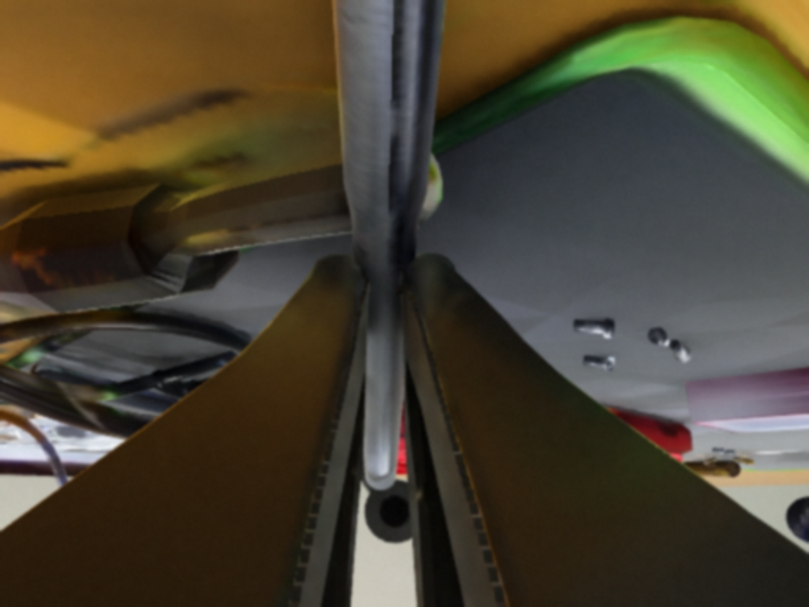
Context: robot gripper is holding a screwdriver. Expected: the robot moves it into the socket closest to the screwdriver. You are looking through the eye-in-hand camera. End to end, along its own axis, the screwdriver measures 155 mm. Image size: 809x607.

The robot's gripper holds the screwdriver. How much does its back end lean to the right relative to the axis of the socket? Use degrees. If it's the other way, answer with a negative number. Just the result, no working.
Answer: -1

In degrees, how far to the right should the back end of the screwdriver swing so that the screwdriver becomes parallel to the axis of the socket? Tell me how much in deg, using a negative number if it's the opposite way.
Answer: 1

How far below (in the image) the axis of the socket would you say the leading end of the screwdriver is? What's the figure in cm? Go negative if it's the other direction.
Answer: -0.8

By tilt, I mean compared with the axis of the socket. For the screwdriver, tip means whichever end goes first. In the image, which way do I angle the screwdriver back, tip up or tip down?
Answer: Tip up

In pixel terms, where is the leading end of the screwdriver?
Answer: (380,474)

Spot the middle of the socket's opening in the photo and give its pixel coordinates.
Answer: (395,511)

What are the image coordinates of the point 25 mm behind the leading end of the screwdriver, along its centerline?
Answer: (381,439)

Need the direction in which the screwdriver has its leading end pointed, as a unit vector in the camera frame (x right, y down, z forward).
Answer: [-0.03, 0.48, 0.87]

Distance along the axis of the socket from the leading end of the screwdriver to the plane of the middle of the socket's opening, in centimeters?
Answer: Hard to tell when looking along the axis: probably 0.8 to 2.8 cm. A side view would settle it.

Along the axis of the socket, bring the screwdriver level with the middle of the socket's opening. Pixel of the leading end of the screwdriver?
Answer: (379,478)
